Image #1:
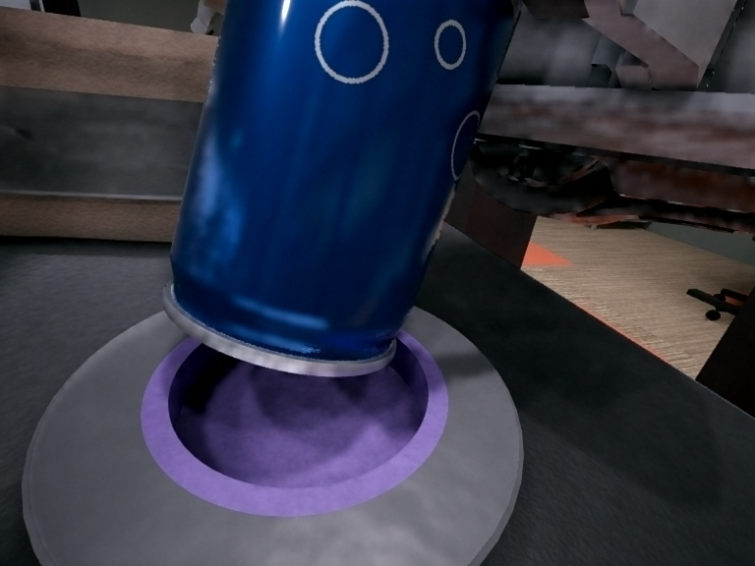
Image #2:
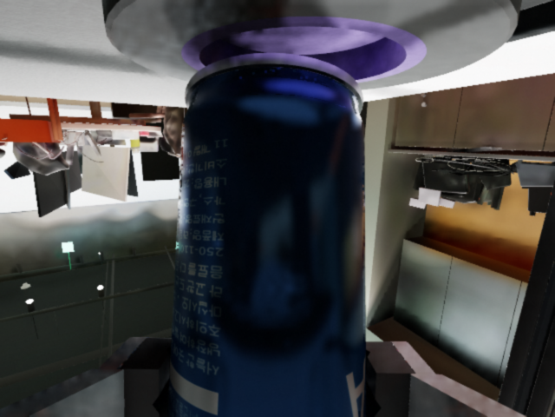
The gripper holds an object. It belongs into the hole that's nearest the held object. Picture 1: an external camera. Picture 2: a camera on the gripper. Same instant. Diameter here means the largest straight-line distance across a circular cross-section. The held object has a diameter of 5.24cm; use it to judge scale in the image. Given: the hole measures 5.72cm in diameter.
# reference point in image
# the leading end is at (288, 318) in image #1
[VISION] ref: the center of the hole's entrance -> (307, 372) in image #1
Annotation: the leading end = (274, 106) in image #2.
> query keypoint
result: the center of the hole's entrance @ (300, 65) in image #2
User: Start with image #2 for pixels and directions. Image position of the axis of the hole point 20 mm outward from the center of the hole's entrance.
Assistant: (297, 135)
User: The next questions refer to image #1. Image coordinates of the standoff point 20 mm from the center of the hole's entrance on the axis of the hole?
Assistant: (311, 298)
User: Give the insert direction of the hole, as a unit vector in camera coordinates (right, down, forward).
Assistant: [-0.12, 0.90, 0.43]
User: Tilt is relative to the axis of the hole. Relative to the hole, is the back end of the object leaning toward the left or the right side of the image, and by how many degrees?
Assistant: Toward the right side, 14 degrees
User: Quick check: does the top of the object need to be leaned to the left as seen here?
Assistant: Yes.
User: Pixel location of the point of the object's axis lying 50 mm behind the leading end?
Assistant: (354, 99)
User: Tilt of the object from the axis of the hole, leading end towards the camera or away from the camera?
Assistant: Towards
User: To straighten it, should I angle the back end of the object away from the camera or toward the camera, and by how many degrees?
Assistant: Toward the camera, 12 degrees
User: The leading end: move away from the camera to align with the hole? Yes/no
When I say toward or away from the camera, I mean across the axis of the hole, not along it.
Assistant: No
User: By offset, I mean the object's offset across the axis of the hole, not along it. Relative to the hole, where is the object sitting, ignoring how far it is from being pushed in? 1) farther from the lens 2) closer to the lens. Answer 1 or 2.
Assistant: 1
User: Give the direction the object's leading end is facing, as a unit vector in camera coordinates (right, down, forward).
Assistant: [-0.32, 0.93, 0.18]
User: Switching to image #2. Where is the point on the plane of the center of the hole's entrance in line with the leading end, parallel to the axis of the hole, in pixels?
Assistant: (274, 65)
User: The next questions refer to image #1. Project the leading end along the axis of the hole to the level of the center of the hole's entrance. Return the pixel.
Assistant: (288, 357)
